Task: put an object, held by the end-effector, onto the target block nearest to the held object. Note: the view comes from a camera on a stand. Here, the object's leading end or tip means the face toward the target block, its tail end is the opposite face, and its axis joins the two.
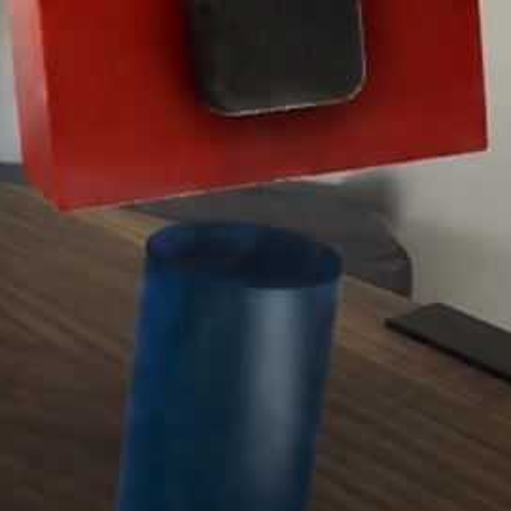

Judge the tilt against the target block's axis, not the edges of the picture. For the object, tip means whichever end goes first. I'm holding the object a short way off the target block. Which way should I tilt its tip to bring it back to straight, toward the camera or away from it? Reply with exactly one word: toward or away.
away
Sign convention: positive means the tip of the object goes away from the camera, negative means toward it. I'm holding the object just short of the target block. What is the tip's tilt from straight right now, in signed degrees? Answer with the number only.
-5
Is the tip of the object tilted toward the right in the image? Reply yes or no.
yes
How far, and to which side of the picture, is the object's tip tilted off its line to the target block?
11° to the right
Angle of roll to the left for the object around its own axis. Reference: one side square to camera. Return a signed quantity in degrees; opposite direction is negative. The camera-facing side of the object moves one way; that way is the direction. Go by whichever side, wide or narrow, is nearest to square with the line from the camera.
-20
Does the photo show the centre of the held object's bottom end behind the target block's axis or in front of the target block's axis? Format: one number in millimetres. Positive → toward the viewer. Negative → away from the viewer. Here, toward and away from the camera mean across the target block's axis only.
3.8
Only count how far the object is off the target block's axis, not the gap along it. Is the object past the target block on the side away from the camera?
No
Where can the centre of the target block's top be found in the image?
(245,250)
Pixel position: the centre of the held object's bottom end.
(253,166)
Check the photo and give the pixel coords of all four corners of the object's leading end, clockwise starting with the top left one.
(23,180), (390,131), (490,151), (58,215)
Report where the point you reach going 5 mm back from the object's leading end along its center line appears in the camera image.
(250,131)
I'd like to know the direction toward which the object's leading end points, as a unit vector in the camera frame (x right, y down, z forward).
[0.07, 0.99, 0.08]
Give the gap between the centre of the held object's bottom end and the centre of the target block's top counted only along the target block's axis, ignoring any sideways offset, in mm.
13.8 mm
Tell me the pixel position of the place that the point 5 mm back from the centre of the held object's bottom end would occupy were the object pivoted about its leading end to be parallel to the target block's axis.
(257,131)
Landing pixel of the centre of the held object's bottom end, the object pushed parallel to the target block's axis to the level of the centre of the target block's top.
(241,258)
